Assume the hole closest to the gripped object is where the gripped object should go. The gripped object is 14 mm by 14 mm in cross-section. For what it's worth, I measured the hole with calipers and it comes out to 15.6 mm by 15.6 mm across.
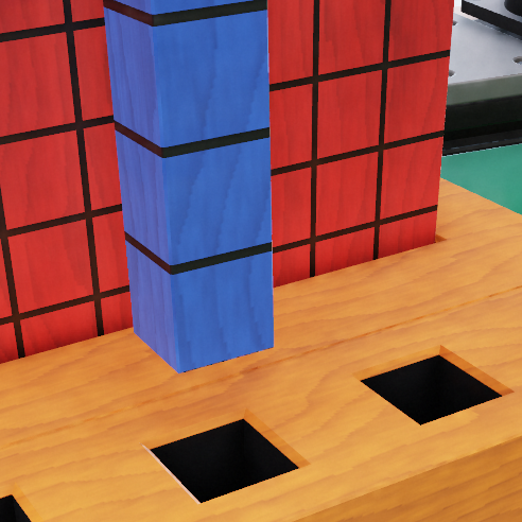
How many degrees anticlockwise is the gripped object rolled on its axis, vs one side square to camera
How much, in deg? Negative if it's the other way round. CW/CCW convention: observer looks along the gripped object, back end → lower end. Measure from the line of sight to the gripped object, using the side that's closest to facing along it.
25
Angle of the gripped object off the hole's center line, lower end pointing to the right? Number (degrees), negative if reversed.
1
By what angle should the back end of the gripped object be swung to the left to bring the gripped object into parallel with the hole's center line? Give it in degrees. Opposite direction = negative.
-1
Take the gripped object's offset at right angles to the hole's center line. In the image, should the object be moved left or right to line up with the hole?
Right
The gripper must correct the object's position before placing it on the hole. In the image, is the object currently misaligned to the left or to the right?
To the left
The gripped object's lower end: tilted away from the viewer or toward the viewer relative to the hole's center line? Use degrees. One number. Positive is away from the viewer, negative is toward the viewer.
-2
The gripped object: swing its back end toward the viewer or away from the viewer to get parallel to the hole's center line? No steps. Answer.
Toward
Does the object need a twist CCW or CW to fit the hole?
It needs a 2° twist CCW.
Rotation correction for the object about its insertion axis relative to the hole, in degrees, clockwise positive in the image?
-2
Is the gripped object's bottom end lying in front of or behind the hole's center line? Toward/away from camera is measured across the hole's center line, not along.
Behind
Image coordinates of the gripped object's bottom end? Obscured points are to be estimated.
x=202, y=340
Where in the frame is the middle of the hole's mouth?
x=223, y=452
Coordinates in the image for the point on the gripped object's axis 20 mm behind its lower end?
x=194, y=193
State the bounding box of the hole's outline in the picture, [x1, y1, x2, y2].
[144, 410, 305, 501]
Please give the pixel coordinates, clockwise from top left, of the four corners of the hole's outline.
x=144, y=442, x=244, y=410, x=305, y=463, x=199, y=501
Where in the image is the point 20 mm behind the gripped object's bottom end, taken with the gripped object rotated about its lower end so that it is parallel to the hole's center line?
x=196, y=195
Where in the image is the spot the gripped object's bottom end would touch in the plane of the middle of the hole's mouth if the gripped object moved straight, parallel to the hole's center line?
x=207, y=443
